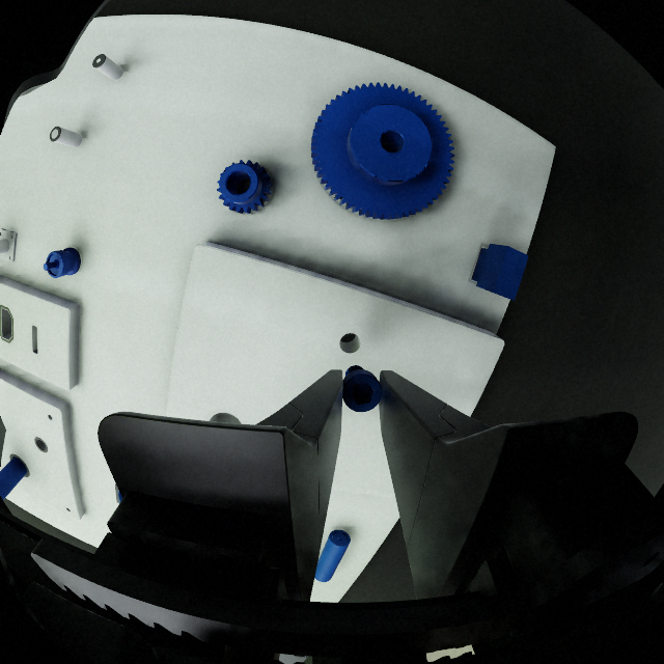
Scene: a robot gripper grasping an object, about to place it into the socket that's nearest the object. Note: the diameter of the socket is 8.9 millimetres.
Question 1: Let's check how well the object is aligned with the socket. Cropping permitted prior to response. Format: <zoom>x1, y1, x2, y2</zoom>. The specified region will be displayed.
<zoom>270, 300, 420, 450</zoom>
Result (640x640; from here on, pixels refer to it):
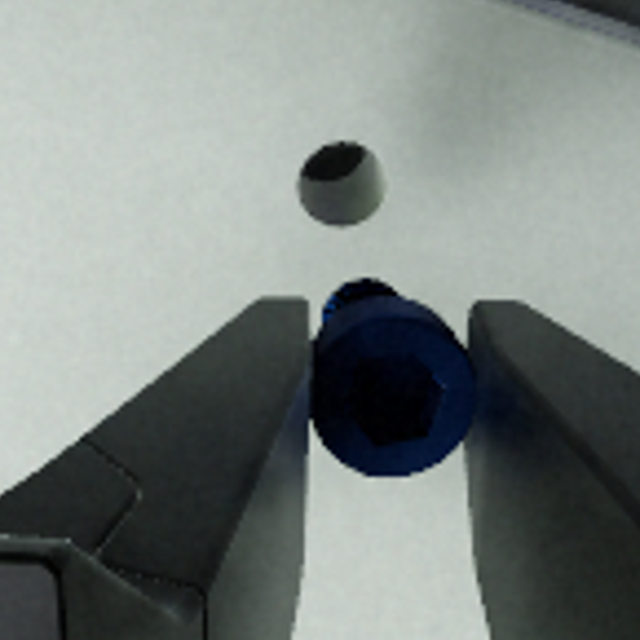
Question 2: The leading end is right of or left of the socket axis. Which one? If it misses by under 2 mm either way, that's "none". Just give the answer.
left
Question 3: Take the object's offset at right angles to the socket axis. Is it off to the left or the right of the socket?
left
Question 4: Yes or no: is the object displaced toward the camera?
No
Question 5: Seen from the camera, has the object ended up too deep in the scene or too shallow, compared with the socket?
Too deep
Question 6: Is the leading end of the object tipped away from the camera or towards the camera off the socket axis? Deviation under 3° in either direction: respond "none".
away
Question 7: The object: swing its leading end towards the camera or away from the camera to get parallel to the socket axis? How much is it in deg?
towards, 13°
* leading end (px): (363, 319)
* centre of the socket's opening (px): (343, 185)
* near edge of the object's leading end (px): (349, 278)
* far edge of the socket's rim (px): (356, 224)
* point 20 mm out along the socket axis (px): (371, 259)
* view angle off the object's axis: 13°
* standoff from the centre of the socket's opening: 15.8 mm
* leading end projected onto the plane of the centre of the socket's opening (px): (342, 255)
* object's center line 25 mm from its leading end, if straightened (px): (408, 453)
